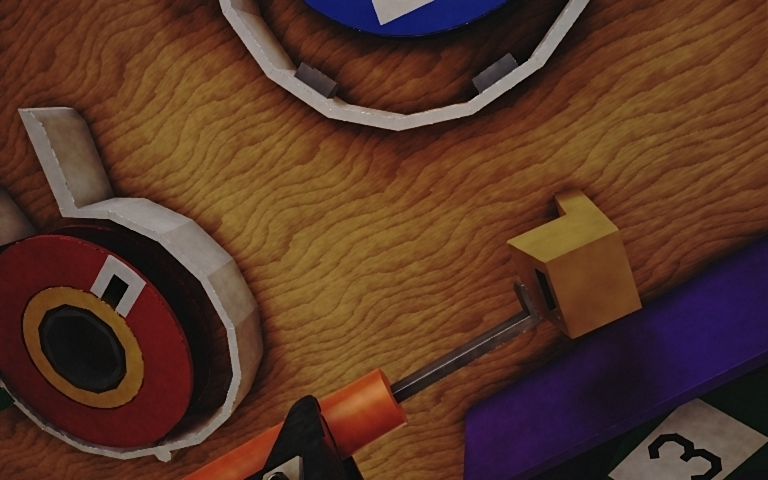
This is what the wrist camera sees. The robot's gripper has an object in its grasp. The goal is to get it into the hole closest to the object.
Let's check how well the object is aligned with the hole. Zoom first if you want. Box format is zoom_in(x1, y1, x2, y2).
zoom_in(410, 200, 640, 430)
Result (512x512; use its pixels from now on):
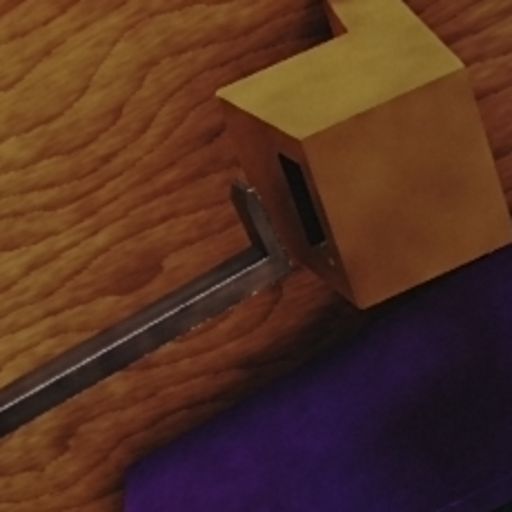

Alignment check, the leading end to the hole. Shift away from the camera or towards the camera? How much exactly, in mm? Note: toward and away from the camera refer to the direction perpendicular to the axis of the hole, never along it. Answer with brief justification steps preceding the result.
Leading end at (267, 223), hole at (305, 208)
Gap along the axis ≈ 5.0 mm
Pushed straight in, it lands at (300, 208)
Its miss has a component of 4.1 px away from the camera
Scale that way ≈ 2.17 px/mm
Offset = 4.1 / 2.17 = 1.9 mm
So: towards, 1.9 mm

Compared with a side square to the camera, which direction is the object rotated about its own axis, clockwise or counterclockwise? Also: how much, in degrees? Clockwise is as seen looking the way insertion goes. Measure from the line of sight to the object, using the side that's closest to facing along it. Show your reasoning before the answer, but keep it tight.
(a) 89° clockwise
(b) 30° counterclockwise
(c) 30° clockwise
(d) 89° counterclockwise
Across its leading end, its midline runs from (248, 180) to (286, 264)
Square to the camera, that would run from (239, 179) to (297, 269)
So it's rolled about 30° clockwise
So: c

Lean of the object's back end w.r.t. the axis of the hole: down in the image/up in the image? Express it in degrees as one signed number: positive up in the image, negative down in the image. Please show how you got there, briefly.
Leading end at (267, 223)
30 mm back along its center line: (76, 332)
If it were straight, that would be at (66, 313)
The difference has a component of 21.1 px down in the image
At about 7.65 px/mm, that's 21.1 / 7.65 = 2.8 mm
Its back end leans asin(2.8 / 30) = 5° that way, so its leading end points up in the image
So: -5

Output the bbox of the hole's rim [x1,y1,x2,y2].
[277, 151, 334, 266]

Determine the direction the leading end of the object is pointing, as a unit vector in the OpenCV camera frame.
[0.87, -0.48, 0.04]
